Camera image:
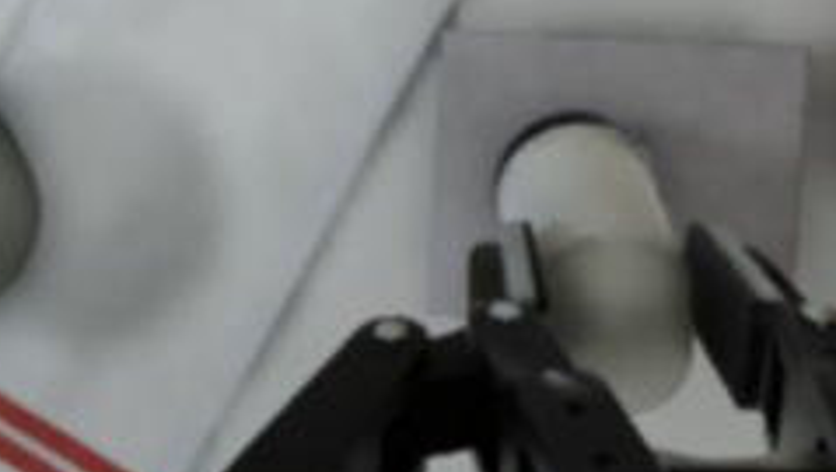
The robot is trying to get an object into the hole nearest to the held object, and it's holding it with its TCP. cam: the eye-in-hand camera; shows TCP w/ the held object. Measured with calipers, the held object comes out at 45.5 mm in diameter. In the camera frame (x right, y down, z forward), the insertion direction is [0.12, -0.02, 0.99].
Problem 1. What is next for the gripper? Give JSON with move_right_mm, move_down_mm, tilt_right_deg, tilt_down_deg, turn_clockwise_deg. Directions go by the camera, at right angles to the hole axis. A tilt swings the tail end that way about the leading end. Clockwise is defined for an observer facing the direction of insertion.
{"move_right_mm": 0.4, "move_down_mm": 0.3, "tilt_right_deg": -5, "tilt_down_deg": -20, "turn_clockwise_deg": 0}
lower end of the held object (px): (576, 197)
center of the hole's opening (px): (575, 194)
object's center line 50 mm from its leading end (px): (609, 303)
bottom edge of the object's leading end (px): (571, 265)
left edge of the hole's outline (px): (492, 192)
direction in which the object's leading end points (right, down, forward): [0.02, -0.37, 0.93]
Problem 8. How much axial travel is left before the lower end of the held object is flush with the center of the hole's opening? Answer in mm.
Hard to tell when looking along the axis: probably 0 to 14 mm. A look from the side would help.
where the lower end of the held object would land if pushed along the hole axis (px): (574, 193)
